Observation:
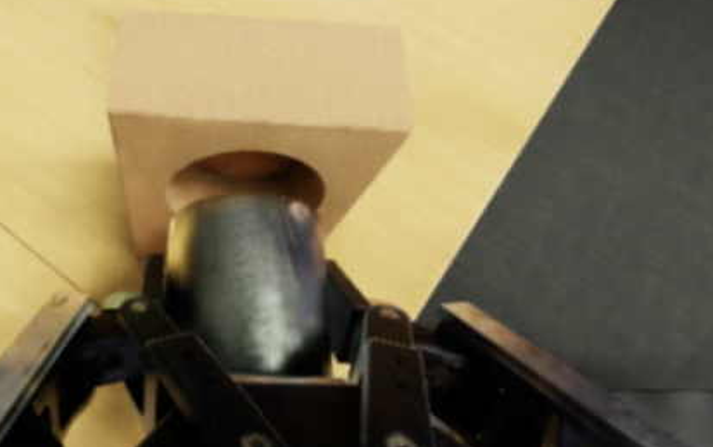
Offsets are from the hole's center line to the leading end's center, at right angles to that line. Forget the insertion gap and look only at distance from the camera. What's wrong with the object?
Too far from the camera.

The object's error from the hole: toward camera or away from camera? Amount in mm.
Away from camera, 3 mm.

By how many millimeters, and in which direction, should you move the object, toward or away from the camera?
3 mm toward the camera

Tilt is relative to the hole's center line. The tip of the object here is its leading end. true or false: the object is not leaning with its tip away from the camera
true

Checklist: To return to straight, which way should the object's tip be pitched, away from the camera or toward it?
The tip should be pitched 6° away from the camera.
